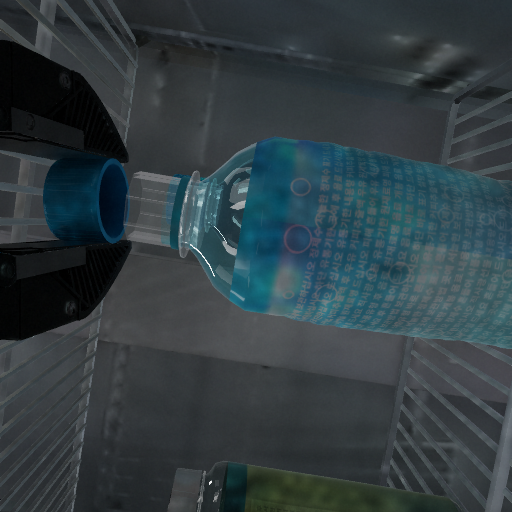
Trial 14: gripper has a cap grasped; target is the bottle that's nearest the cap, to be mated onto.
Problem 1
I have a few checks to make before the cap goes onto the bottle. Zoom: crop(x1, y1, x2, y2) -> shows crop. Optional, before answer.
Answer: crop(10, 120, 150, 260)
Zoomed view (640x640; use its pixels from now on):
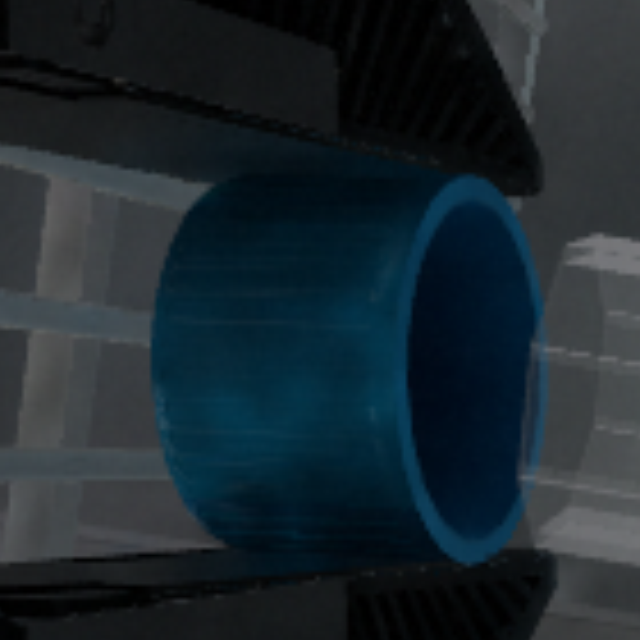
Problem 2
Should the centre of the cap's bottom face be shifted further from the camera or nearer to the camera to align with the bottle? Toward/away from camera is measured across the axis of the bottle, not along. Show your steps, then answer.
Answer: Leading end at (479, 372), bottle at (565, 389)
Gap along the axis ≈ 7.9 mm
Pushed straight on, it lands at (575, 388)
Its miss has a component of 9.3 px further from the camera
Scale that way ≈ 3.01 px/mm
Offset = 9.3 / 3.01 = 3.1 mm
So: Nearer
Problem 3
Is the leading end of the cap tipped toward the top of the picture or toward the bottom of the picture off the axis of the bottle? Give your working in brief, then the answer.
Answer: Leading end at (479, 372)
20 mm back along its center line: (244, 366)
If it were straight, that would be at (235, 331)
The difference has a component of 32.7 px toward the bottom of the picture
At about 12.23 px/mm, that's 32.7 / 12.23 = 2.7 mm
Its rear end leans asin(2.7 / 20) = 8° that way, so its leading end points toward the top of the picture
So: Up
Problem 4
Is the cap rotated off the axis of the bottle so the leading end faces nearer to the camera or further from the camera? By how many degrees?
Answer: Nearer, 6°
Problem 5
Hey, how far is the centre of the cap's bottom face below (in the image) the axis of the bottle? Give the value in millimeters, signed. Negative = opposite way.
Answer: -0.3
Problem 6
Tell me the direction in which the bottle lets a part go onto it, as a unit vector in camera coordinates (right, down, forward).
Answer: [0.99, 0.16, 0.03]
